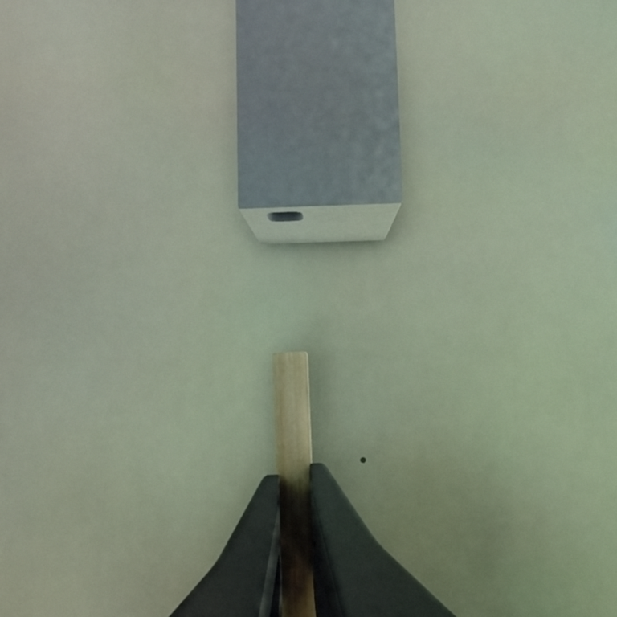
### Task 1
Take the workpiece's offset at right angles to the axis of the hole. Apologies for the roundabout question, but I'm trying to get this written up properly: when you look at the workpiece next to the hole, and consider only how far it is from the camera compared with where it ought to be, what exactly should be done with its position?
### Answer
Move it farther from the camera
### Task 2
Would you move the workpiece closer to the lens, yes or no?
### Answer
No
